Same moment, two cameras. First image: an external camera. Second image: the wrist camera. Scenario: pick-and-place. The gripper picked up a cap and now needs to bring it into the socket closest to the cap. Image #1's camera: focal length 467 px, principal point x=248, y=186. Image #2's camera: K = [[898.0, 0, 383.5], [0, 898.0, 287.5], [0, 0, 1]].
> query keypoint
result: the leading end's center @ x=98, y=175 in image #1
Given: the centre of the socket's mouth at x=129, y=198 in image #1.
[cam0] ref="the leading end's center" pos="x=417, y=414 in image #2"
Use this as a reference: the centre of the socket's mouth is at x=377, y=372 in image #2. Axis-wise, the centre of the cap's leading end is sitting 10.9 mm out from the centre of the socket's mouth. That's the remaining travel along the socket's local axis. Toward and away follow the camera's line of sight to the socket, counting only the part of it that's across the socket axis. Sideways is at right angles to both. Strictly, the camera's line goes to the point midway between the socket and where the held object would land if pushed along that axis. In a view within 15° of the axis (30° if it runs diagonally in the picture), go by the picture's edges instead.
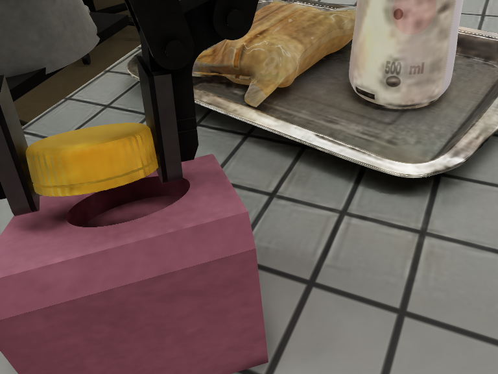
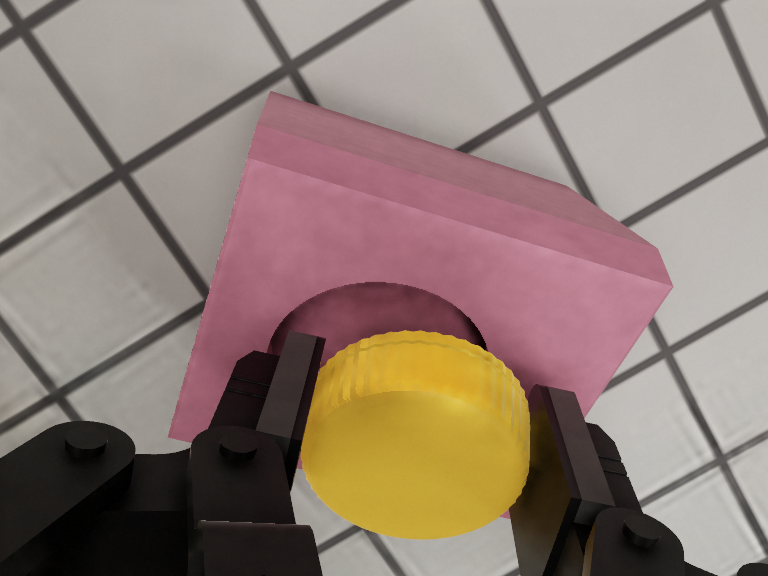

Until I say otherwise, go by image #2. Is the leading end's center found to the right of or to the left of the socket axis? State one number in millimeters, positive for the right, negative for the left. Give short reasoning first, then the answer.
Leading end at x=417, y=414, socket at x=377, y=372
Gap along the axis ≈ 10.9 mm
Pushed straight in, it lands at x=416, y=373
Its miss has a component of 38.7 px to the right
Scale that way ≈ 5.28 px/mm
Offset = 38.7 / 5.28 = 7.3 mm
So: 7.3
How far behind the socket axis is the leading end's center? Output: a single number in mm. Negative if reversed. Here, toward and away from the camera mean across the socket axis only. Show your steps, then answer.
Image #2: leading end at x=417, y=414, socket at x=377, y=372
Image #1: leading end at x=98, y=175, socket at x=129, y=198
Let g be the gap along the axis, d the offset away from image #2's camera, and s the offset to the right in image #2
s ≈ 7.3 mm
In image #2 it looks 7.3 mm out along the axis: 0.67 g + 0.74 d - 0.02 s = 7.3
In image #1 it looks 9.9 mm out along the axis: 0.95 g + 0.3 d - 0.07 s = 9.9
Solving: g = 10.9 mm, d = 0.2 mm
So: 0.2
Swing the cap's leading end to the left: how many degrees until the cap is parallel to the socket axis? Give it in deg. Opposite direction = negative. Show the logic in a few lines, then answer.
Leading end at x=417, y=414
10 mm back along its center line: x=414, y=455
If it were straight, that would be at x=418, y=455
The difference has a component of 4.2 px to the left
At about 5.85 px/mm, that's 4.2 / 5.85 = 0.7 mm
Its back end leans asin(0.7 / 10) = 4° that way, so its leading end points to the right
So: 4
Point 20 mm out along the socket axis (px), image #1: x=112, y=142
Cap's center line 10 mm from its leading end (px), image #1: x=91, y=146
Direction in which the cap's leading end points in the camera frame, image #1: [0.13, 0.94, 0.30]
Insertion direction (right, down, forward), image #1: [0.19, 0.92, 0.34]
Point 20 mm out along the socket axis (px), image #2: x=375, y=450
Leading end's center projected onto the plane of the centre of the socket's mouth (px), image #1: x=108, y=206
